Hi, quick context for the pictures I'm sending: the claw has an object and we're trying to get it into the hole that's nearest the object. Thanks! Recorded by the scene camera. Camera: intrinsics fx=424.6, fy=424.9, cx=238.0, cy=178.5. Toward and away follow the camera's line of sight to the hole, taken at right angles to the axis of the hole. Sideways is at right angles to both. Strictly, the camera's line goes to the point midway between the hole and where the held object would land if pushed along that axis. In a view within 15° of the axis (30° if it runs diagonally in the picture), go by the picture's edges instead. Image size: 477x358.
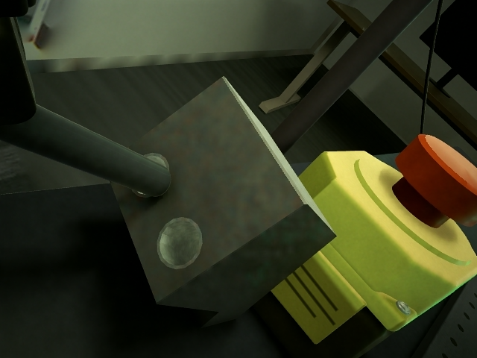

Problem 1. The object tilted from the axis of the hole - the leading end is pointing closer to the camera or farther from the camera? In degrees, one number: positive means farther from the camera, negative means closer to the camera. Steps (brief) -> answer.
If it were straight, the object would be seen about 39° from end-on
It's seen about 42° from end-on
Its tail end leans 42 - 39 = 3° farther from the camera, so its leading end points closer to the camera
Answer: -3
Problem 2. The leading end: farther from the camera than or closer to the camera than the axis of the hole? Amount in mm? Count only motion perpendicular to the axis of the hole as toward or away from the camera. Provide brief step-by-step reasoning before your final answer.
Leading end at (160,182), hole at (148,174)
Gap along the axis ≈ 0.7 mm
Pushed straight in, it lands at (161,182)
Its miss has a component of 14.9 px closer to the camera
Scale that way ≈ 2.29 px/mm
Offset = 14.9 / 2.29 = 6.5 mm
Answer: 6.5 mm closer
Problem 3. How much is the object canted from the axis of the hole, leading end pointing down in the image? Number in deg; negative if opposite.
-5
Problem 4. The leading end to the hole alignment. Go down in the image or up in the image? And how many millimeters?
0.2 mm up
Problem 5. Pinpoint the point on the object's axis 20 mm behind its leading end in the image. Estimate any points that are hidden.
(118,164)
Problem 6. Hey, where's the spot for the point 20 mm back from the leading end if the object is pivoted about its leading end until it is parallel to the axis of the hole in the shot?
(123,160)
